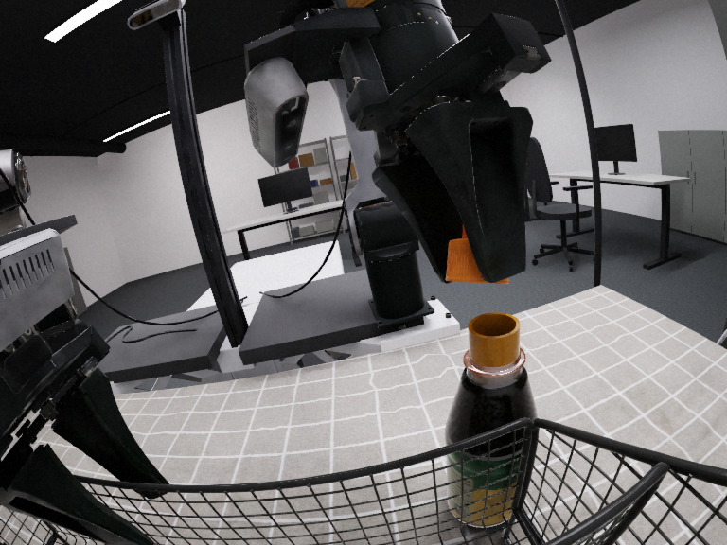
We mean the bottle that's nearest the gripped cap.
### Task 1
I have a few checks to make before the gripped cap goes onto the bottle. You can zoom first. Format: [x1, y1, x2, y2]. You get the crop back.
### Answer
[420, 240, 550, 370]
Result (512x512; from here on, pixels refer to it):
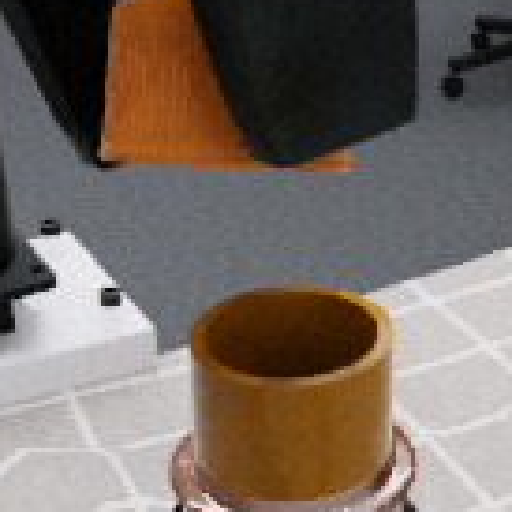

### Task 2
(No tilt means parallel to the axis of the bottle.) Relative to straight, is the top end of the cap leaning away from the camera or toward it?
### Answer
It leans 20 degrees away from the camera.

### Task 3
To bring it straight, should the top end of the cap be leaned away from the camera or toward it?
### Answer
Lean it 20 degrees toward the camera.

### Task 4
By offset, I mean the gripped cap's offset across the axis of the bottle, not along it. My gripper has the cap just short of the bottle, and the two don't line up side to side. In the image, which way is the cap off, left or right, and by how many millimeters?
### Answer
Left, 7.2 mm

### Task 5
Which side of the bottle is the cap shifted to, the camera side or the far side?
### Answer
The far side, 13.4 mm.

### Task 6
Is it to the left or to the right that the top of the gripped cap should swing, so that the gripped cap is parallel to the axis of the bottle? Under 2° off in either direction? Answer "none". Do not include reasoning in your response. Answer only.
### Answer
left

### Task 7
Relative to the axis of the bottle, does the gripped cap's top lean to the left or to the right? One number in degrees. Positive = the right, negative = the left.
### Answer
6
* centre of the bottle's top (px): (291, 333)
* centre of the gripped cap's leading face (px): (225, 165)
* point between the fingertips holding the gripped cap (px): (235, 142)
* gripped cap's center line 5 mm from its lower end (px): (226, 124)
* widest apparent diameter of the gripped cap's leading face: 252 px
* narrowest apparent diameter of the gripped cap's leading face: 6 px
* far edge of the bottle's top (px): (287, 285)
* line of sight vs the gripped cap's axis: 89°
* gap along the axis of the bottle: 16.7 mm
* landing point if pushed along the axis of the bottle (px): (232, 286)
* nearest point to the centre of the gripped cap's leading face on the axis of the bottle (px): (286, 203)
